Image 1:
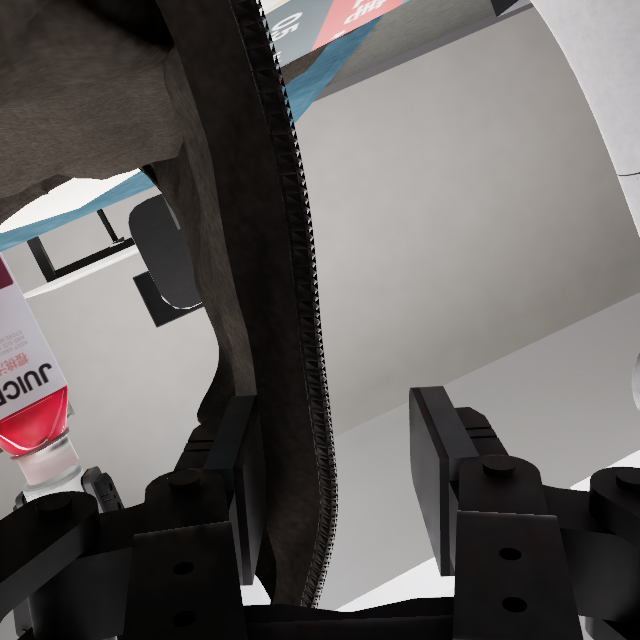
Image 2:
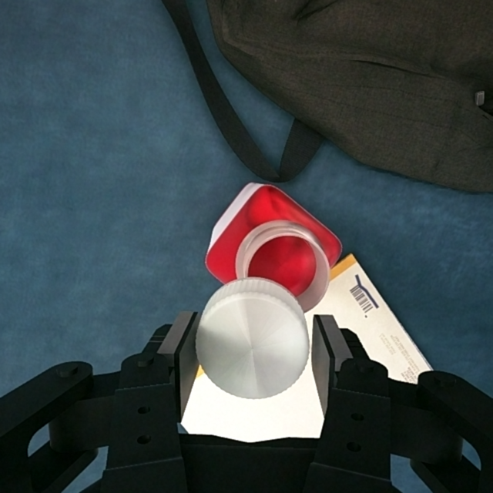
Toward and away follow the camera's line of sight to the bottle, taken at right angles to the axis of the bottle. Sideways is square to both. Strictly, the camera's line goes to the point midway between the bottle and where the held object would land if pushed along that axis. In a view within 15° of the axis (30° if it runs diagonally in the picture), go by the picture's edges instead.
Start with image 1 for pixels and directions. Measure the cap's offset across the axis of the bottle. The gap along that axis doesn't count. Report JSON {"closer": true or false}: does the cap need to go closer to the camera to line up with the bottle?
{"closer": true}
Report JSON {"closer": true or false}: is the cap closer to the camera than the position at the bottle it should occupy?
{"closer": false}
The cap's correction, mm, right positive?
3 mm
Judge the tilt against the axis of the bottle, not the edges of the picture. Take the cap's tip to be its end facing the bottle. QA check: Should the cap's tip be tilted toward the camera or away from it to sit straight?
The tip should be tilted 5° away from the camera.
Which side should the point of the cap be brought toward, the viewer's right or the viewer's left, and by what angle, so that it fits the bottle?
The viewer's left, 4°
